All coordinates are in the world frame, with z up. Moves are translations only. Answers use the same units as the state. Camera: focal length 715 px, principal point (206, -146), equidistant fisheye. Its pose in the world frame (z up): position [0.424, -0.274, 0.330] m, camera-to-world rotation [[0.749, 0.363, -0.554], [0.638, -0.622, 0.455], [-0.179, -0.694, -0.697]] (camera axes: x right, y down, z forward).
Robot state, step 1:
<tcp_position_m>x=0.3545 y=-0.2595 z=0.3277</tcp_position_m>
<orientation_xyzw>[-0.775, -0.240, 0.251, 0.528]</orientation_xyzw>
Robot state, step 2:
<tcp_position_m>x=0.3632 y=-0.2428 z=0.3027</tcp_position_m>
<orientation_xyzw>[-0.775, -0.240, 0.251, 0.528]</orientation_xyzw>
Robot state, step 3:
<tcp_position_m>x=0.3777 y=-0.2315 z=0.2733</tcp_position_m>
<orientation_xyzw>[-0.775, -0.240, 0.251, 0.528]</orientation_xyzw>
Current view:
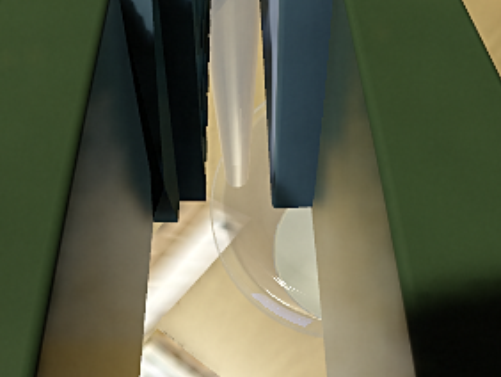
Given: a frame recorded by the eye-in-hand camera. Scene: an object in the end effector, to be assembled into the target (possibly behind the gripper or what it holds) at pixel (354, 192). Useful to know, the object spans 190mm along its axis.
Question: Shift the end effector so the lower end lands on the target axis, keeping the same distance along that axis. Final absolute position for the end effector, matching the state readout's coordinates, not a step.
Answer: x=0.4091 y=-0.2138 z=0.2733
